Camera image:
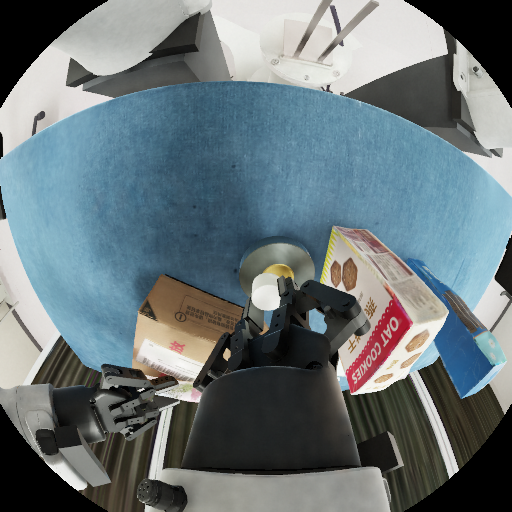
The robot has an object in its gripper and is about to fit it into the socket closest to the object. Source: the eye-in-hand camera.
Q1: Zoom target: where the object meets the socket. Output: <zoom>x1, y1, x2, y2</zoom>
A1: <zoom>220, 230, 320, 330</zoom>
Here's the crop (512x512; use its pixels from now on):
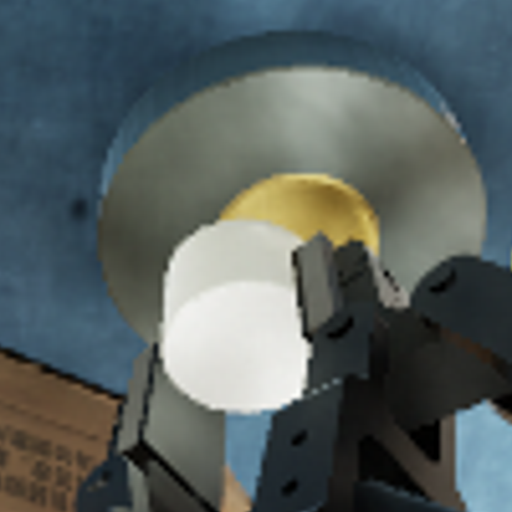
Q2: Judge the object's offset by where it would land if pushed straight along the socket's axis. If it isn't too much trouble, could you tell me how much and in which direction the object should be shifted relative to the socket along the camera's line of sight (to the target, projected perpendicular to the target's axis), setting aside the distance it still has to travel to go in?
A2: 4 mm away from the camera
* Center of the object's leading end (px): (241, 278)
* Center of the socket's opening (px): (295, 245)
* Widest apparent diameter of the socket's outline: 154 px
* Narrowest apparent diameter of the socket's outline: 124 px
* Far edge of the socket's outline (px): (303, 305)
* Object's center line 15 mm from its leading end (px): (246, 324)
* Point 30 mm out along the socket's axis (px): (312, 332)
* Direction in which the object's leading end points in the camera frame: [-0.02, -0.49, 0.87]
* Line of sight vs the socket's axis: 36°
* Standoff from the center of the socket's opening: 14 mm
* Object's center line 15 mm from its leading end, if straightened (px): (246, 323)
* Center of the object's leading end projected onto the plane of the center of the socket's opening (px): (236, 240)
